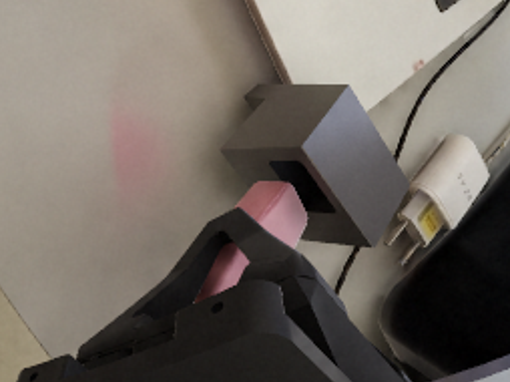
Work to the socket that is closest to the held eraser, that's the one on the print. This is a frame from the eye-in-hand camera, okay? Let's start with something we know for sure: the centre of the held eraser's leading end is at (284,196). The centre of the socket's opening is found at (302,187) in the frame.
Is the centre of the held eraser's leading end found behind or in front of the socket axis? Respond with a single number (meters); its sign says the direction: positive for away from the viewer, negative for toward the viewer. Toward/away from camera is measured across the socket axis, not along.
+0.0080

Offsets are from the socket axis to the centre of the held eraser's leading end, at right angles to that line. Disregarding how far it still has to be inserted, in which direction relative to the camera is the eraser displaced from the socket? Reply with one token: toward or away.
away

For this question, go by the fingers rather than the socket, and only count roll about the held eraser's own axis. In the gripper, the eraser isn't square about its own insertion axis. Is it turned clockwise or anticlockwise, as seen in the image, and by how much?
clockwise, 10°

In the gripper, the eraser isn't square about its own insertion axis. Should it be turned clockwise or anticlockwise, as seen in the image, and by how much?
anticlockwise, 10°

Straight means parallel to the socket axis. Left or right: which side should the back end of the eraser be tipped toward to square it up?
Left

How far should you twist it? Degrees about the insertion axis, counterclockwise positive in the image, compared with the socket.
+10

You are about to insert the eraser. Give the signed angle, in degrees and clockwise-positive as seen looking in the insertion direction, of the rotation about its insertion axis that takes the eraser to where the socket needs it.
-10°

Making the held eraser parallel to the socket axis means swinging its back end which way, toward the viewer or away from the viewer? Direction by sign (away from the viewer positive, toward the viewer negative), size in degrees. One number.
+7

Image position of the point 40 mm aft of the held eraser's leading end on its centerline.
(234,275)

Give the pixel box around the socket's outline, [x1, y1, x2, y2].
[266, 160, 338, 213]

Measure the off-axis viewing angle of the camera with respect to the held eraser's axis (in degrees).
56°

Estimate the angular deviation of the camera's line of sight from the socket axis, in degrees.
62°

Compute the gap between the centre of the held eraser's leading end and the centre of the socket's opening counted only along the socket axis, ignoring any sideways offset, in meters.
0.0037 m

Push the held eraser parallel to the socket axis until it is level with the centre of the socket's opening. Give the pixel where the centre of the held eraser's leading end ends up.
(289,190)

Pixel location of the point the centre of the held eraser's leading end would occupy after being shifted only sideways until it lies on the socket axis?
(297,194)

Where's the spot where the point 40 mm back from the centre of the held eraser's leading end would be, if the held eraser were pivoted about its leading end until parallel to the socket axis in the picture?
(224,273)
